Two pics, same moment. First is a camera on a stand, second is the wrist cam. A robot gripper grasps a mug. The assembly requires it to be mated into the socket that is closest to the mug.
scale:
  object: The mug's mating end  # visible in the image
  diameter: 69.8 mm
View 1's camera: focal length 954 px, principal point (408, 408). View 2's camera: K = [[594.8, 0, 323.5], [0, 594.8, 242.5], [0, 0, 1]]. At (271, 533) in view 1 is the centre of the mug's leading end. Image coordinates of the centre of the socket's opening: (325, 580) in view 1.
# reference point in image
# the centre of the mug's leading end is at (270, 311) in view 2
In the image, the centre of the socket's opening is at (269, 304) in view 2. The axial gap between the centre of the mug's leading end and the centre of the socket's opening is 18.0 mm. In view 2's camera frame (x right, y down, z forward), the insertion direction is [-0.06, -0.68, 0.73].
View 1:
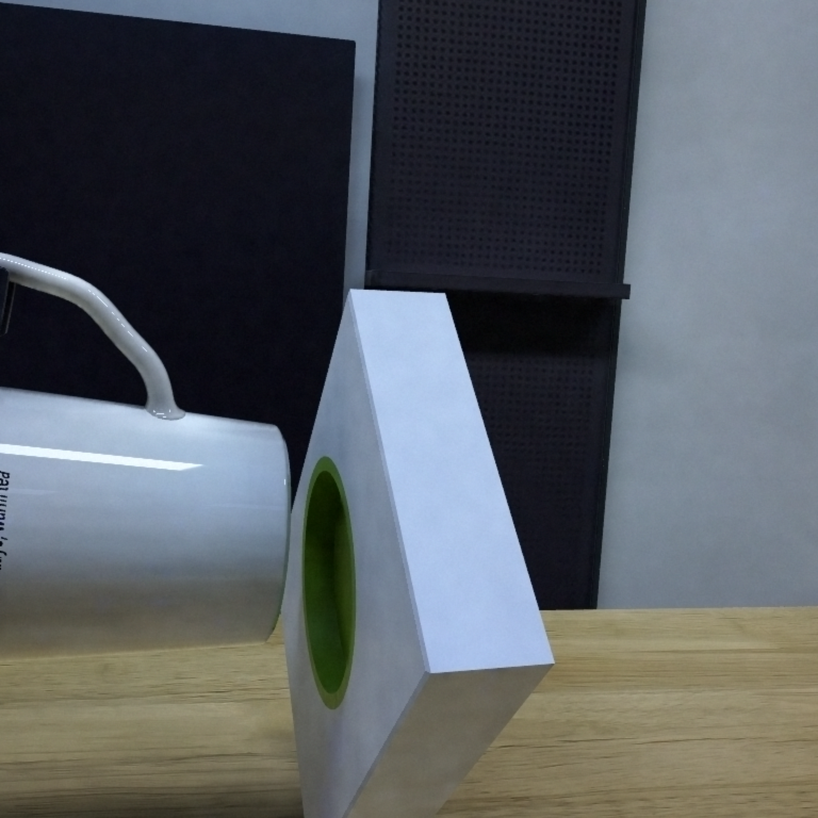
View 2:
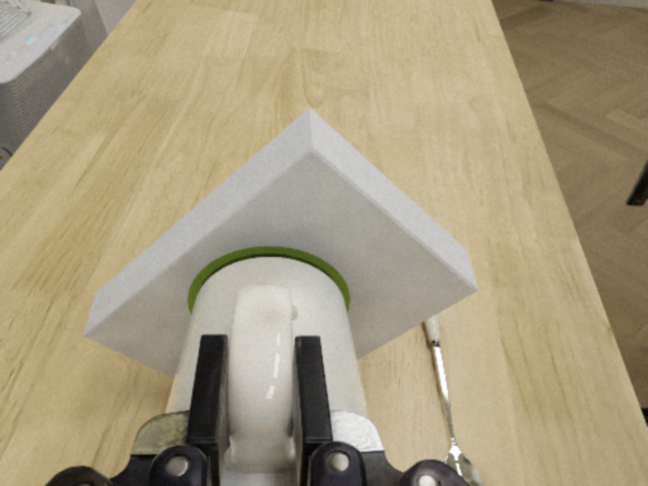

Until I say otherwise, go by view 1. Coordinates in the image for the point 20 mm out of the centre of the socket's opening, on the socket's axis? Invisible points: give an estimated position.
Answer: (263, 583)
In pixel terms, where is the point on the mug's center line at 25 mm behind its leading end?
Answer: (190, 530)
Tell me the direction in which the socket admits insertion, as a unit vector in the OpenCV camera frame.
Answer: [0.95, 0.01, 0.30]
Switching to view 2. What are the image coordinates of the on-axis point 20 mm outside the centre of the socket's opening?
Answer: (269, 336)
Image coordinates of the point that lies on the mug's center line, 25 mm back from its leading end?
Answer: (269, 353)
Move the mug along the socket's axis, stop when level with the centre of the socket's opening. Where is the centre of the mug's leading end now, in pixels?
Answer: (271, 282)
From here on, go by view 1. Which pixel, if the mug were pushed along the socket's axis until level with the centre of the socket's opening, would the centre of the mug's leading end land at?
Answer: (327, 531)
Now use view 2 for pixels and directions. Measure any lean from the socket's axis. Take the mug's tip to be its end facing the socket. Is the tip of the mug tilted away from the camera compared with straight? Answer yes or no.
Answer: yes
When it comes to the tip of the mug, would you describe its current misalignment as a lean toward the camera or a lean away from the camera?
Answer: Away
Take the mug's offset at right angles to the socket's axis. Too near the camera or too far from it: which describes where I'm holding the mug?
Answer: Too near the camera.
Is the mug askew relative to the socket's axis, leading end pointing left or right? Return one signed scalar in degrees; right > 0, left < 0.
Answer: 1
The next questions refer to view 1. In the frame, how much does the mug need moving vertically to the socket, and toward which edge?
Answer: 15.6 mm, toward the bottom edge
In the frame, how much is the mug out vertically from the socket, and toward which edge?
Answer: 15.6 mm, toward the top edge
